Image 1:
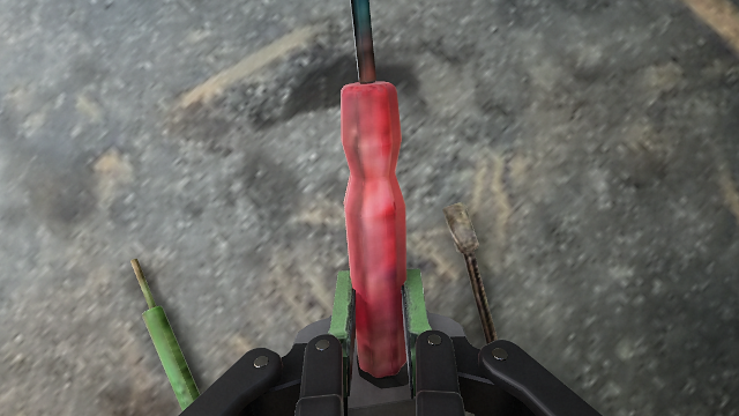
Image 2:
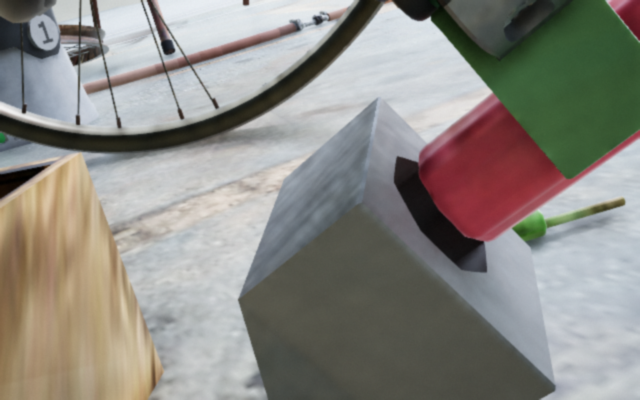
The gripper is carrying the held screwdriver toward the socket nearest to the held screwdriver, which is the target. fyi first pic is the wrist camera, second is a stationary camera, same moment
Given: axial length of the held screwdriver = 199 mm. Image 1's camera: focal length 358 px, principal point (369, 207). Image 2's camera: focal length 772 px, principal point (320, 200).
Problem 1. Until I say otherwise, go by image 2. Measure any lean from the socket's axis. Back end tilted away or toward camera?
away
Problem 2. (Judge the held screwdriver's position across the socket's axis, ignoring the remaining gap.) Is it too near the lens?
No
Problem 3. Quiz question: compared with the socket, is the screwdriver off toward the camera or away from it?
Away from it
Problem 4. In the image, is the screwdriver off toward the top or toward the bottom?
Top
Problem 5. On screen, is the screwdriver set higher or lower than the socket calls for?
higher
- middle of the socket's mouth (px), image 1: (387, 361)
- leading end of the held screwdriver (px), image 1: (382, 359)
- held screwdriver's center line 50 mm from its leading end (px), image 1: (376, 271)
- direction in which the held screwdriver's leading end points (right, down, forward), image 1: [0.06, 0.91, 0.41]
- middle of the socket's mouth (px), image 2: (441, 213)
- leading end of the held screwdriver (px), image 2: (447, 201)
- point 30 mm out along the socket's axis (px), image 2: (561, 124)
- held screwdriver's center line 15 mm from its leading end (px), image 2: (505, 158)
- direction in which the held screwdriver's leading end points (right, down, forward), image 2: [-0.72, 0.58, 0.38]
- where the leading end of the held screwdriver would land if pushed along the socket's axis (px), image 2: (440, 207)
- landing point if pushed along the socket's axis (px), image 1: (382, 362)
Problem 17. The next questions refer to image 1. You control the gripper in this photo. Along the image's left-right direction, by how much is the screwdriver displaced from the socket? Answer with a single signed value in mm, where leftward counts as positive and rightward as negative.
+2.2 mm
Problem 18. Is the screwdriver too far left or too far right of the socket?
left
